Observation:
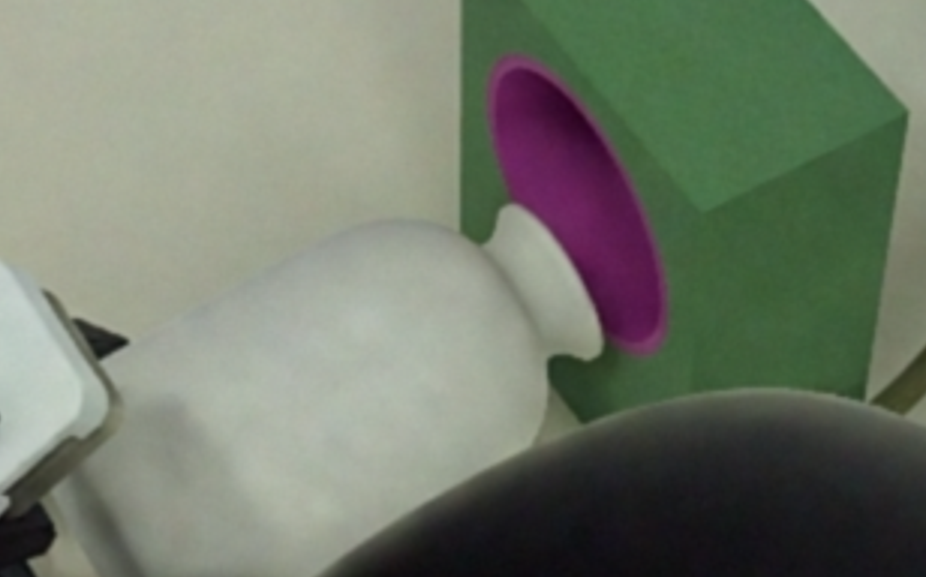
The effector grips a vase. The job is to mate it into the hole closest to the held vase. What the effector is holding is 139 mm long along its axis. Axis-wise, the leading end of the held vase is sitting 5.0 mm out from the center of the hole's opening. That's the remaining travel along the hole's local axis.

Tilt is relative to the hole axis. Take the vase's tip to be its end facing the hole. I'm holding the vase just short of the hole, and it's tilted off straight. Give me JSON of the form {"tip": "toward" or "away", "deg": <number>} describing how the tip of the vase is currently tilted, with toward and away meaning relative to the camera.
{"tip": "toward", "deg": 4}
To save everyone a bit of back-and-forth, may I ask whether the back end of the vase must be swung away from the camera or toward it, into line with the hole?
Toward
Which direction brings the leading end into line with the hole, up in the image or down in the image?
Up
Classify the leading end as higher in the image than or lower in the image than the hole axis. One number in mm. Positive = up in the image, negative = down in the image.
-14.6
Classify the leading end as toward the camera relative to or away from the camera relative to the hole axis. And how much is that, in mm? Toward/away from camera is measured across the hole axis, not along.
Away, 24.8 mm
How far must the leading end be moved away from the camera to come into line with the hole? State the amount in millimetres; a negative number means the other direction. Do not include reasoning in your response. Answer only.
-24.8
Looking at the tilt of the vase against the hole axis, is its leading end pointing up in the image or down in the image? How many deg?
Up, 3°
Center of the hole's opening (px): (575, 206)
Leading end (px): (554, 279)
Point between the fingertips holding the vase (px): (221, 471)
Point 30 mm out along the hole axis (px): (475, 254)
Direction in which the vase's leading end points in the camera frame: [0.86, -0.47, 0.19]
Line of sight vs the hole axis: 69°
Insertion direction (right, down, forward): [0.87, -0.41, 0.26]
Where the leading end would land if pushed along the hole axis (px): (570, 271)
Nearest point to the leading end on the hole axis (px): (558, 214)
